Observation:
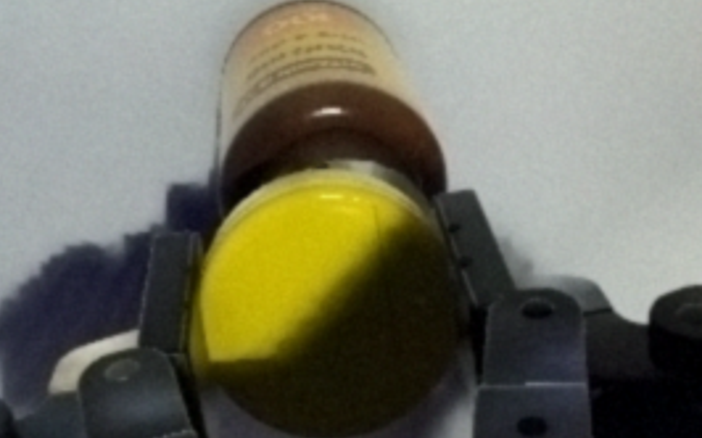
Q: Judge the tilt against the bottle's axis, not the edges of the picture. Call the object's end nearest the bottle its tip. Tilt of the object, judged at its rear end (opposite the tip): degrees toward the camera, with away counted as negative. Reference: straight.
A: 12°
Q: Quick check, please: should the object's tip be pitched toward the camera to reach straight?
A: Yes
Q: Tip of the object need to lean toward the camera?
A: Yes
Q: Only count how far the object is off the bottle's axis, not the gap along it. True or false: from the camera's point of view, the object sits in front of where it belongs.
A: True
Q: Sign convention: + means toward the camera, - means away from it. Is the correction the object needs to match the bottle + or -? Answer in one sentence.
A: The correction is -.
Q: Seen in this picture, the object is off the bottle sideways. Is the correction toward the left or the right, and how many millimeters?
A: Toward the right, 4.6 mm
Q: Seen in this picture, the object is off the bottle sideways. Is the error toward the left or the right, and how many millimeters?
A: Toward the left, 4.6 mm
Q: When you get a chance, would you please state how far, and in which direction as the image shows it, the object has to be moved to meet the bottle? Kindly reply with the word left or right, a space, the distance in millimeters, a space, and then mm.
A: right 4.6 mm
